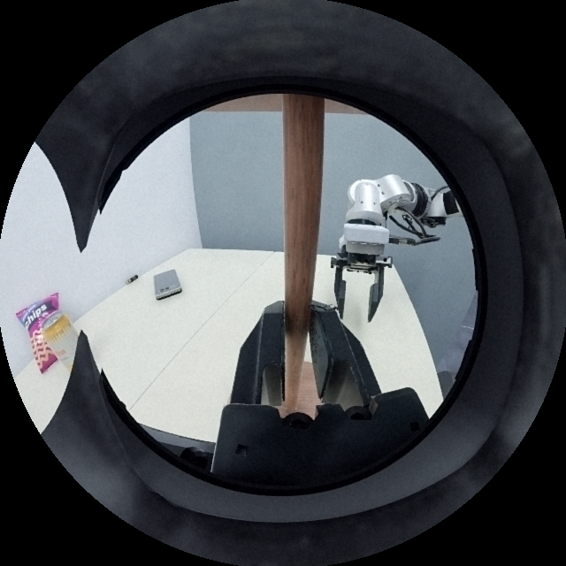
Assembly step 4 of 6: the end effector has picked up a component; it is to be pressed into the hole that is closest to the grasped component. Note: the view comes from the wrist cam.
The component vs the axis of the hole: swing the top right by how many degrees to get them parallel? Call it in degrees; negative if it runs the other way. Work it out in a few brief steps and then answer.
Leading end at [291, 405]
50 mm back along its center line: [292, 390]
If it were straight, that would be at [290, 381]
The difference has a component of 1.6 px right
At about 1.15 px/mm, that's 1.6 / 1.15 = 1.4 mm
Its top leans asin(1.4 / 50) = 2° that way, so its leading end points left
So: -2

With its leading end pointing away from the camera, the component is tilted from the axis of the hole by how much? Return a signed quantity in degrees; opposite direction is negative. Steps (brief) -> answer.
If it were straight, the component would be seen about 26° from end-on
It's seen about 16° from end-on
Its top leans 26 - 16 = 10° closer to the camera, so its leading end points farther from the camera
So: 10

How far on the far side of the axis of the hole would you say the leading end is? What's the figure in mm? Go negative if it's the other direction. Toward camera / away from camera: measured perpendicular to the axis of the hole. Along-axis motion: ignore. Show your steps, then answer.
Leading end at [291, 405], hole at [290, 408]
Gap along the axis ≈ 4.0 mm
Pushed straight in, it lands at [291, 407]
Its miss has a component of 1.4 px farther from the camera
Scale that way ≈ 0.78 px/mm
Offset = 1.4 / 0.78 = 1.8 mm
So: 1.8

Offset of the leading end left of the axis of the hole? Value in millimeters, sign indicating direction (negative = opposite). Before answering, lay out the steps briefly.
Leading end at [291, 405], hole at [290, 408]
Gap along the axis ≈ 4.0 mm
Pushed straight in, it lands at [291, 407]
Its miss has a component of 0.3 px right
Scale that way ≈ 0.92 px/mm
Offset = 0.3 / 0.92 = 0.3 mm
So: -0.3

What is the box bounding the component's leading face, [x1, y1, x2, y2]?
[285, 400, 296, 410]

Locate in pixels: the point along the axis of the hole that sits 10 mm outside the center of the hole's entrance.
[290, 404]

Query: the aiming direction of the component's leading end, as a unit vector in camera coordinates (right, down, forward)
[0.01, 0.78, 0.62]
